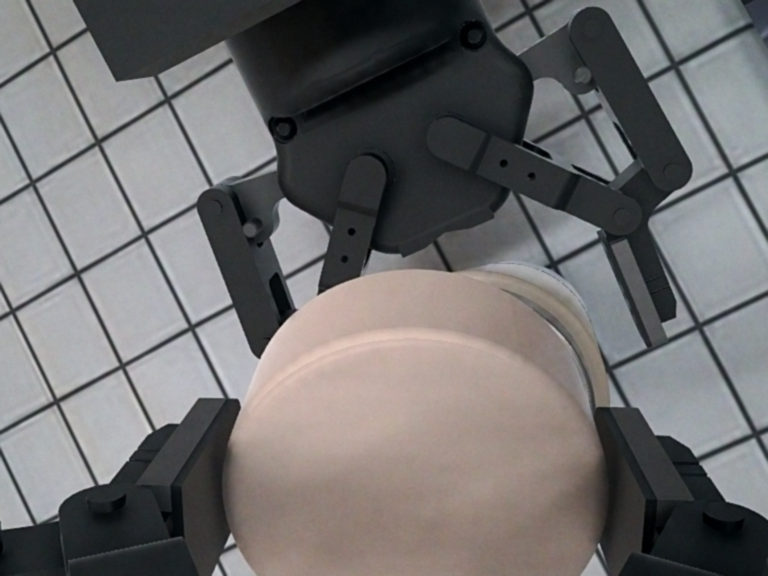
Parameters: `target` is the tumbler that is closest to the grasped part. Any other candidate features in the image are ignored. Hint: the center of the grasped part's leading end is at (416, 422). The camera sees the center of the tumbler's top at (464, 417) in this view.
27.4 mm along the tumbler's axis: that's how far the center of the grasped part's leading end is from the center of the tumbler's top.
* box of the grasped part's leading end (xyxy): [249, 268, 585, 553]
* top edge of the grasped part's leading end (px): (415, 267)
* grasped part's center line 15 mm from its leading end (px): (414, 469)
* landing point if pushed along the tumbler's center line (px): (438, 397)
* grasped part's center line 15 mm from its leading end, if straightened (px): (400, 439)
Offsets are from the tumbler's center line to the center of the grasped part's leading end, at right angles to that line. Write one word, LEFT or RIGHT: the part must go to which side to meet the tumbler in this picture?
RIGHT
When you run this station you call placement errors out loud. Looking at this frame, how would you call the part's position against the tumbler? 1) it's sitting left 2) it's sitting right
1
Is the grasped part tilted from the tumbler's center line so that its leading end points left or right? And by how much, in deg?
8° left
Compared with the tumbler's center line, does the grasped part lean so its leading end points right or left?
left
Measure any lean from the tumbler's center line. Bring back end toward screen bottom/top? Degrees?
Toward screen top, 21°
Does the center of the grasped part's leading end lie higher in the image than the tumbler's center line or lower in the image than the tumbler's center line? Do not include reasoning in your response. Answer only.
higher
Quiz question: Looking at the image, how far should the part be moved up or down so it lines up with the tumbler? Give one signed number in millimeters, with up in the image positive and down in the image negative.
-4 mm
